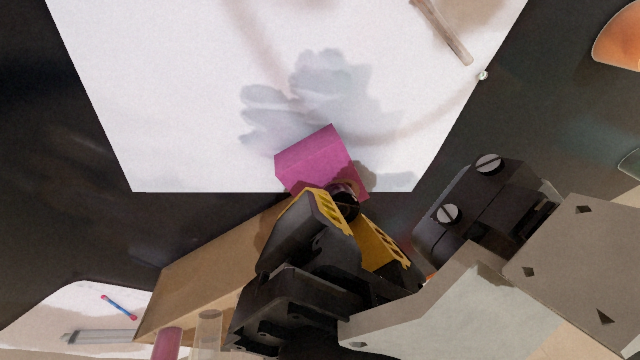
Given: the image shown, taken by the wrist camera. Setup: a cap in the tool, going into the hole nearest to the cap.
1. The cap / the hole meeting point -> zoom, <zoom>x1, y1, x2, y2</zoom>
<zoom>280, 140, 380, 240</zoom>
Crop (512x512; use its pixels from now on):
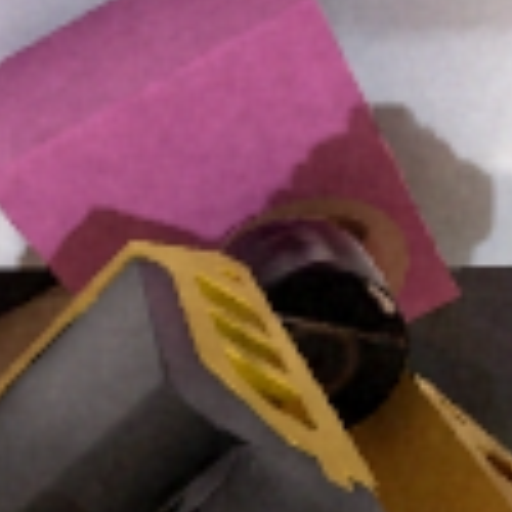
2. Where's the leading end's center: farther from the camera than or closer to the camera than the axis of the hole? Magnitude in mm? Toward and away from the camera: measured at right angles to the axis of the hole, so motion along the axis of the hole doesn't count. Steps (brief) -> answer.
Leading end at [289, 300], hole at [306, 282]
Gap along the axis ≈ 12.7 mm
Pushed straight in, it lands at [270, 252]
Its miss has a component of 40.9 px closer to the camera
Scale that way ≈ 3.93 px/mm
Offset = 40.9 / 3.93 = 10.4 mm
So: 10.4 mm closer
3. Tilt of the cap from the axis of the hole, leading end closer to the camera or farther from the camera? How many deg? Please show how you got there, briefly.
If it were straight, the cap would be seen about 46° from end-on
It's seen about 30° from end-on
Its back end leans 46 - 30 = 16° closer to the camera, so its leading end points farther from the camera
So: 16 deg farther
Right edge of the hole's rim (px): [386, 250]
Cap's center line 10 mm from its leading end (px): [301, 328]
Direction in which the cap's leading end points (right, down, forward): [-0.13, -0.38, 0.91]
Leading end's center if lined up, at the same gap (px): [325, 330]
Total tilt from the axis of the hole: 16 deg
